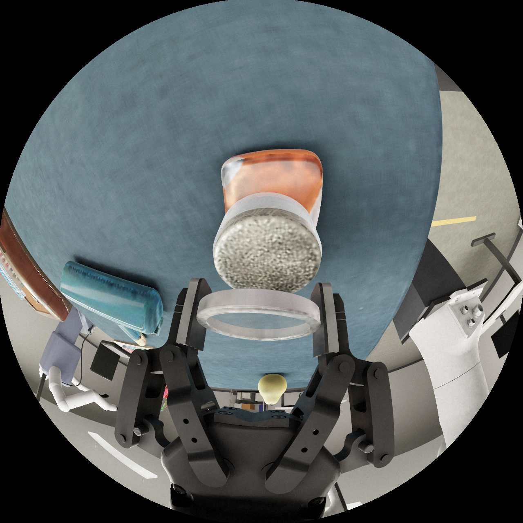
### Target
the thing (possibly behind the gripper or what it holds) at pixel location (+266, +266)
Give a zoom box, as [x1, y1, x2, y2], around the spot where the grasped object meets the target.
[150, 180, 390, 420]
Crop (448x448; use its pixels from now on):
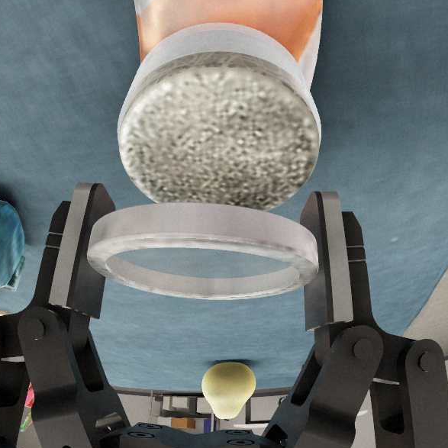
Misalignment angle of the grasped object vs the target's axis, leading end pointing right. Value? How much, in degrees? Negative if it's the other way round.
+1
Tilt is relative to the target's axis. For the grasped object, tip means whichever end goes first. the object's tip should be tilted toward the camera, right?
no
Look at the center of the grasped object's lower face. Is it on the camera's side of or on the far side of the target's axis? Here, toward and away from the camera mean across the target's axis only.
Far side
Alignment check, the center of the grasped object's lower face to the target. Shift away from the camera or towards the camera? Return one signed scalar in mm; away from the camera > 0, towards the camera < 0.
-19
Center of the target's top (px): (218, 161)
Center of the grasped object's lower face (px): (203, 252)
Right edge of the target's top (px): (317, 165)
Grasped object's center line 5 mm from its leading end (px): (202, 269)
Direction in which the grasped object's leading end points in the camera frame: [0.05, -0.81, 0.58]
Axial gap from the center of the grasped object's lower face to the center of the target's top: 17 mm
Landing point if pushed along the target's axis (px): (205, 205)
